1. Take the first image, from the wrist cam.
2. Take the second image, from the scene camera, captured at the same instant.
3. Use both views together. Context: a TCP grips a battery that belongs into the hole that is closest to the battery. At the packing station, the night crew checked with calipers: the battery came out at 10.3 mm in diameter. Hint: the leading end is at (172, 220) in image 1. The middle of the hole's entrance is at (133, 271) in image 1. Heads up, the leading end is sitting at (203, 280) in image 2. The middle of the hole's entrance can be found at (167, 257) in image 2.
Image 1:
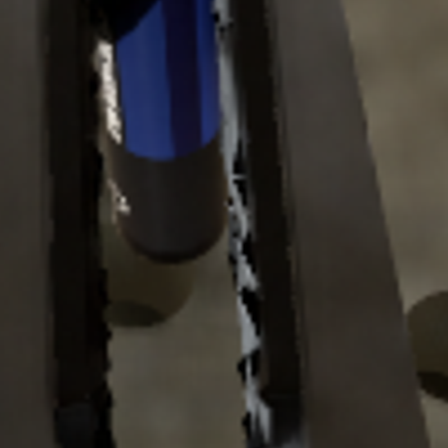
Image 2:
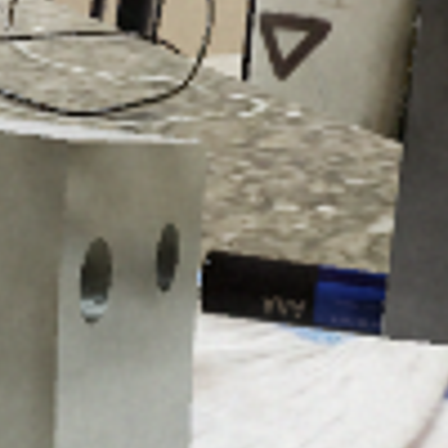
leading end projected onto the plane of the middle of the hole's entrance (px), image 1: (167, 254)
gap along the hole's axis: 6.9 mm
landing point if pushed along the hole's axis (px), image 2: (161, 274)
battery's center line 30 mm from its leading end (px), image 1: (156, 22)
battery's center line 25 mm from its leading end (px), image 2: (360, 302)
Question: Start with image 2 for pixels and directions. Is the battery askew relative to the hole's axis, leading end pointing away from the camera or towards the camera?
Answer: towards
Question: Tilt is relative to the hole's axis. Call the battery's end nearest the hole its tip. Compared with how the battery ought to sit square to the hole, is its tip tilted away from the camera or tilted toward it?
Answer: Toward it
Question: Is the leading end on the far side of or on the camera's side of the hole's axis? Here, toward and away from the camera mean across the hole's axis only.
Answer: camera's side
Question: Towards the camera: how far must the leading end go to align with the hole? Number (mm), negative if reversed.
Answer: -2.2
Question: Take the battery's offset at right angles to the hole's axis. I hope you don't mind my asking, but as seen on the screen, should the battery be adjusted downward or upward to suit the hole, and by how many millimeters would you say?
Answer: Upward, 2.8 mm
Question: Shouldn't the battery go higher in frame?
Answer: Yes
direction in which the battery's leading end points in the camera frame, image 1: [0.03, 0.58, 0.81]
